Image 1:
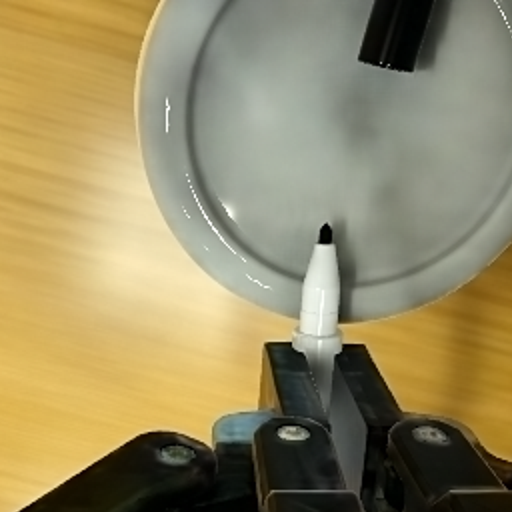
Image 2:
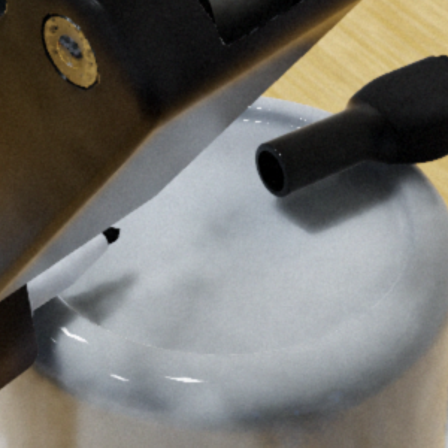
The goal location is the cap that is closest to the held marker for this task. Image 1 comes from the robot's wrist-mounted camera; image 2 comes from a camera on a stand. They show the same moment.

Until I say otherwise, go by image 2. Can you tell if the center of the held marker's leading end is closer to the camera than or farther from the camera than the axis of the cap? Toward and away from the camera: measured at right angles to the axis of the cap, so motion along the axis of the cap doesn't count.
farther
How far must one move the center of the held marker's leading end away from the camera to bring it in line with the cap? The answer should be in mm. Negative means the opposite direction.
-2.2
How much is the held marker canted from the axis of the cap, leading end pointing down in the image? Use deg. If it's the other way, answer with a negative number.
-7
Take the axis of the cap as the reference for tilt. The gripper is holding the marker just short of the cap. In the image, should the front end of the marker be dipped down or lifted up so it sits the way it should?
down
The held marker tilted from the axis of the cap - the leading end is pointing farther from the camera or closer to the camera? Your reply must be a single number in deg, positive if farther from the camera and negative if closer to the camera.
9
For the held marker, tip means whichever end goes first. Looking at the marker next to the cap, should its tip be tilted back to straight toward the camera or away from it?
Its tip should be tilted back toward the camera.
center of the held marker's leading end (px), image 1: (326, 221)
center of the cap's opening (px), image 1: (384, 67)
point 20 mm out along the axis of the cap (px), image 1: (351, 182)
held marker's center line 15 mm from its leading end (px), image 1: (320, 300)
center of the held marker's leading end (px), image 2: (120, 229)
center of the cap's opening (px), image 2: (271, 171)
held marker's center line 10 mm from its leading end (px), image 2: (71, 259)
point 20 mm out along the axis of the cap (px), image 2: (170, 213)
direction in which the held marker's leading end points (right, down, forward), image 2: [0.61, -0.38, 0.69]
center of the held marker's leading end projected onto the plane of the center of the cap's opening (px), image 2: (263, 168)
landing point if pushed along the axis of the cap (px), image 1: (371, 64)
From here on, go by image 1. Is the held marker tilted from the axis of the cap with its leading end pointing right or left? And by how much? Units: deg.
11 deg left
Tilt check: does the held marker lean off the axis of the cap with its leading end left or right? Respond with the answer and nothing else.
left
